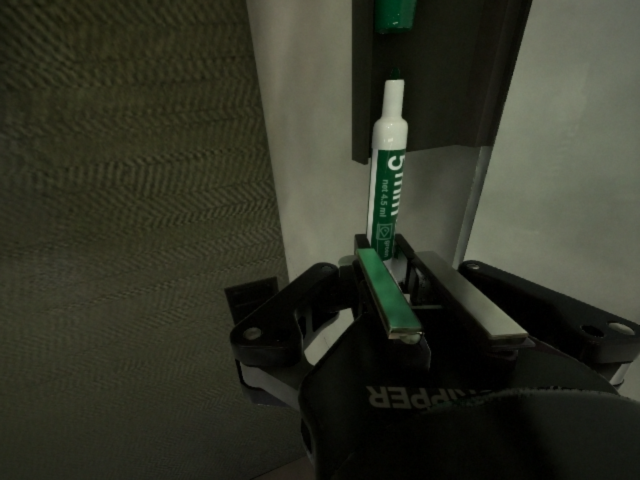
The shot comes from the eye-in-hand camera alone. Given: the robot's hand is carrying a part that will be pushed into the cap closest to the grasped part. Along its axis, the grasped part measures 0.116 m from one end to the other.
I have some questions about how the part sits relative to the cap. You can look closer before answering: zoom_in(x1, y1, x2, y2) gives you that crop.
zoom_in(350, 20, 490, 160)
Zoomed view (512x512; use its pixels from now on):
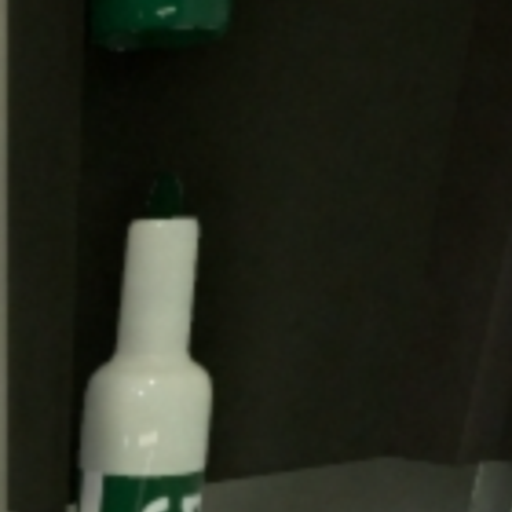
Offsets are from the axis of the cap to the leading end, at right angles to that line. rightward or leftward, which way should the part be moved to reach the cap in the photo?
leftward
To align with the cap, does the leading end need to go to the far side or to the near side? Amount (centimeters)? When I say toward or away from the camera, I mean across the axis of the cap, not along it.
Hard to tell from this view: probably between 1.20 cm to the near side and 0.10 cm to the near side. I'd look again from closer, or from another side.
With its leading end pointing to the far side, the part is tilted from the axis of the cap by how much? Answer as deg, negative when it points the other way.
2
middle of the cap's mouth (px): (157, 38)
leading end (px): (168, 173)
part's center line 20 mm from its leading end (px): (151, 349)
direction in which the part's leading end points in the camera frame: [-0.03, -0.88, -0.48]
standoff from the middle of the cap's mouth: 1.31 cm
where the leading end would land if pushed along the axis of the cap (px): (181, 40)
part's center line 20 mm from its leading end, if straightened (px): (150, 348)
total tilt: 2 degrees
